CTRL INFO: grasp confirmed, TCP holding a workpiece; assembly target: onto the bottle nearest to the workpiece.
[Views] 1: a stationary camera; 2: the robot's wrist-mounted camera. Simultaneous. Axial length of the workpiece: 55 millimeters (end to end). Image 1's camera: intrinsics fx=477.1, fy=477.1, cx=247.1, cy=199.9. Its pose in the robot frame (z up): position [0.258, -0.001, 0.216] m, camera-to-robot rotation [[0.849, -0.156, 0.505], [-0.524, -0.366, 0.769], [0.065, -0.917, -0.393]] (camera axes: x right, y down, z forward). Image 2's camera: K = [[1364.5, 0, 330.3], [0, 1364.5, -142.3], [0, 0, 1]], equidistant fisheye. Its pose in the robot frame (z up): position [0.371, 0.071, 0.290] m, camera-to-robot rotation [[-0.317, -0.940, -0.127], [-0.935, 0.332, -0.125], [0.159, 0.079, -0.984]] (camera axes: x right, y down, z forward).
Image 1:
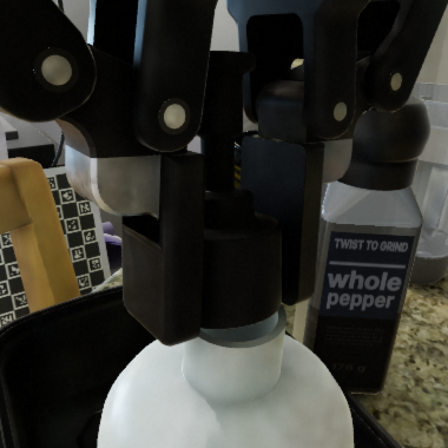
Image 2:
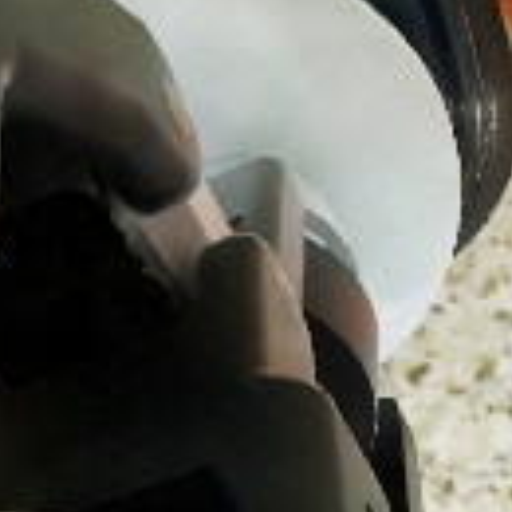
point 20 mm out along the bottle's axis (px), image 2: (277, 374)
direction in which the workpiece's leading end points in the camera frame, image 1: [0.00, 0.98, 0.21]
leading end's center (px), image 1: (221, 302)
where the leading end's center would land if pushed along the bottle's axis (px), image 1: (220, 312)
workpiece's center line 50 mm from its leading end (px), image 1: (217, 79)
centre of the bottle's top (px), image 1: (235, 312)
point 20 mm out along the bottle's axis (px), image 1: (240, 237)
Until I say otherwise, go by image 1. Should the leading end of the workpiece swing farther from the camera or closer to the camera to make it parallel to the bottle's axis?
farther
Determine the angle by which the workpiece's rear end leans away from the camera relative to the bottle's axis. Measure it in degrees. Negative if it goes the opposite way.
11
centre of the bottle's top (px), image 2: (255, 298)
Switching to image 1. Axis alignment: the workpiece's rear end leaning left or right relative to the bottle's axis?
left
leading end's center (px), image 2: (255, 337)
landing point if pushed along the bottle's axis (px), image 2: (252, 326)
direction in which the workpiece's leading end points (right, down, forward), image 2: [0.04, -0.10, 0.99]
